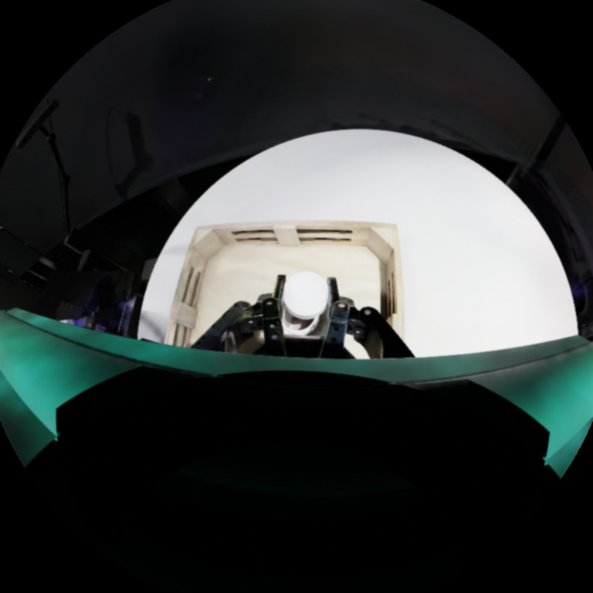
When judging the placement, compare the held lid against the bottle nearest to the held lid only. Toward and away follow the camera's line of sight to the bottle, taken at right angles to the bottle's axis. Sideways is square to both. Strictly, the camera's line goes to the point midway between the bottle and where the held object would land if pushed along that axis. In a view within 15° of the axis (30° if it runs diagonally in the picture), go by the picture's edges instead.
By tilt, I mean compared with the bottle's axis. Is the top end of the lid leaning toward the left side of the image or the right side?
Right side
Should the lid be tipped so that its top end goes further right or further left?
left
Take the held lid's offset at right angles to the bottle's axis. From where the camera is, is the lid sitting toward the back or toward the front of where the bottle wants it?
back
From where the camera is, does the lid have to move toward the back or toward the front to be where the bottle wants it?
front
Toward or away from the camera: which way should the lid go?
Toward the camera
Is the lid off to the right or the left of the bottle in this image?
The right
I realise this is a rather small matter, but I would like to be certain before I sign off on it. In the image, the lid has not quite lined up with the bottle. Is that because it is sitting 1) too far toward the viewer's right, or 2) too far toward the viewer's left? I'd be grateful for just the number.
1
